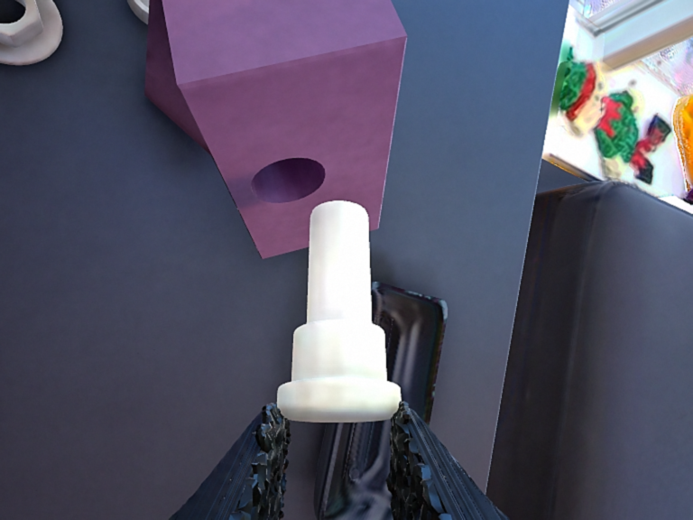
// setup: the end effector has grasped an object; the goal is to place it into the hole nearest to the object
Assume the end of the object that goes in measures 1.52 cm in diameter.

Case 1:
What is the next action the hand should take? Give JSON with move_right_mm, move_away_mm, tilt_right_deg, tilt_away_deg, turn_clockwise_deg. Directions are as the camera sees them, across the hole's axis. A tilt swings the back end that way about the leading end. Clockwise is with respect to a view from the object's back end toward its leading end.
{"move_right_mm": -10.6, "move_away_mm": 1.4, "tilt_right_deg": 15, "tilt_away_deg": 4, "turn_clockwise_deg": 0}
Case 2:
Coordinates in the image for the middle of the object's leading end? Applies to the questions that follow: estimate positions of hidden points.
(339, 214)
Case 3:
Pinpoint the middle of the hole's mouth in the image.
(288, 181)
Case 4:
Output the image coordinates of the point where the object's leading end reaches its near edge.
(336, 198)
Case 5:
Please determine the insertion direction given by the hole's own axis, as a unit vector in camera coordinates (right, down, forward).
[-0.28, -0.89, 0.37]
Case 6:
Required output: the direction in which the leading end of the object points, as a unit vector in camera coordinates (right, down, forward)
[-0.01, -0.90, 0.43]
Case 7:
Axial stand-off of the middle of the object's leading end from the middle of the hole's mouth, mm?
14.9 mm
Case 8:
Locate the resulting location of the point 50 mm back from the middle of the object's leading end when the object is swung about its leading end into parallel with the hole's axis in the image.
(400, 406)
